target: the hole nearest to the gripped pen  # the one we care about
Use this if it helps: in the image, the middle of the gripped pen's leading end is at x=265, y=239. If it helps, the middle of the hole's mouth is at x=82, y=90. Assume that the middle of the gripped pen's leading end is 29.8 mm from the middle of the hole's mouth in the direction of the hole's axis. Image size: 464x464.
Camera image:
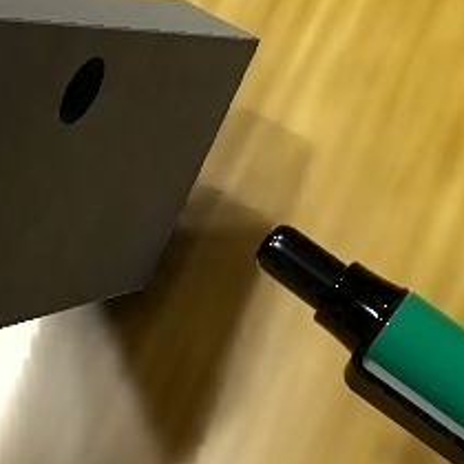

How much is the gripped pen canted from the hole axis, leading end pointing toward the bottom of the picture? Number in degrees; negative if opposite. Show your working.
Leading end at x=265, y=239
20 mm back along its center line: x=397, y=335
If it were straight, that would be at x=406, y=317
The difference has a component of 21.1 px toward the bottom of the picture
At about 8.28 px/mm, that's 21.1 / 8.28 = 2.5 mm
Its back end leans asin(2.5 / 20) = 7° that way, so its leading end points toward the top of the picture
Answer: -7
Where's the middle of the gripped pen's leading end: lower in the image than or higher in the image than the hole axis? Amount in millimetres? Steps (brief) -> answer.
Leading end at x=265, y=239, hole at x=82, y=90
Gap along the axis ≈ 29.8 mm
Pushed straight in, it lands at x=69, y=131
Its miss has a component of 42.0 px toward the bottom of the picture
Scale that way ≈ 7.85 px/mm
Offset = 42.0 / 7.85 = 5.4 mm
Answer: 5.4 mm lower
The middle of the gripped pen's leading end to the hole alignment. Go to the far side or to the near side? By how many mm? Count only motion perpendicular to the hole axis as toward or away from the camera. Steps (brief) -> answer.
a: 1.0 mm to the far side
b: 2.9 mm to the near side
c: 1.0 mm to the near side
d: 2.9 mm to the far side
Leading end at x=265, y=239, hole at x=82, y=90
Gap along the axis ≈ 29.8 mm
Pushed straight in, it lands at x=69, y=131
Its miss has a component of 8.7 px to the far side
Scale that way ≈ 3.05 px/mm
Offset = 8.7 / 3.05 = 2.9 mm
Answer: b
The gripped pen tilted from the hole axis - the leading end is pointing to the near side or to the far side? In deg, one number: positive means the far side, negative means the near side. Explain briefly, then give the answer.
If it were straight, the gripped pen would be seen about 75° from end-on
It's seen about 82° from end-on
Its back end leans 82 - 75 = 7° to the far side, so its leading end points to the near side
Answer: -7
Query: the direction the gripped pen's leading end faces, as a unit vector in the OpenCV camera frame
[-0.81, -0.57, 0.15]
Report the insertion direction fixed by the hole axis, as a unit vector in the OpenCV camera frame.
[-0.86, -0.45, 0.26]
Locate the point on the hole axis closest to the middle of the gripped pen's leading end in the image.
x=281, y=198
